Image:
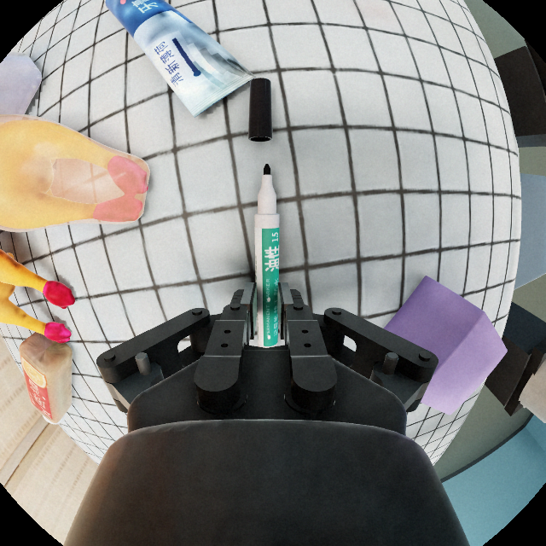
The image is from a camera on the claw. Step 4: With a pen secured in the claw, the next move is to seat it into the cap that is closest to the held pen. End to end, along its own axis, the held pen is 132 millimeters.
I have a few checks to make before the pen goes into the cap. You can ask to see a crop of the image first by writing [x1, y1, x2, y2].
[210, 90, 320, 200]
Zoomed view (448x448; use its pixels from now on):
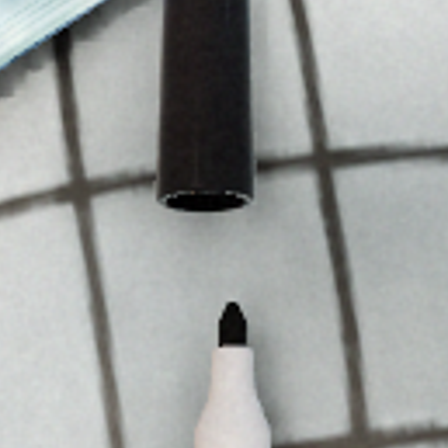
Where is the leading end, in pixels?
(232,302)
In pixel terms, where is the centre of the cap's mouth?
(205,202)
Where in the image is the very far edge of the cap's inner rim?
(206,211)
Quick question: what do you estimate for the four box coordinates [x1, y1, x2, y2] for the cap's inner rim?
[166, 192, 245, 210]
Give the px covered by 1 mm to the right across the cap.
6.7
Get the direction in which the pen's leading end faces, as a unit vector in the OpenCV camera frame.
[0.00, -0.96, -0.29]
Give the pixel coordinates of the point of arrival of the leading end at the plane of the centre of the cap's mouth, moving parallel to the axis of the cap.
(232,202)
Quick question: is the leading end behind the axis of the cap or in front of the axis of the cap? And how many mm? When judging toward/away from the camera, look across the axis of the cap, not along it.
Hard to tell from this view: somewhere between 7.0 mm in front and 3.0 mm behind. I'd look again from closer, or from another side.
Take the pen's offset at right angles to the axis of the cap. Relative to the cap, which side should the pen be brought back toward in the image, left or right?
Left
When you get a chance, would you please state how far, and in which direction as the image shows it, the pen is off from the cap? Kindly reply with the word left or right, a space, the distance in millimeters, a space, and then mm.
right 4.0 mm
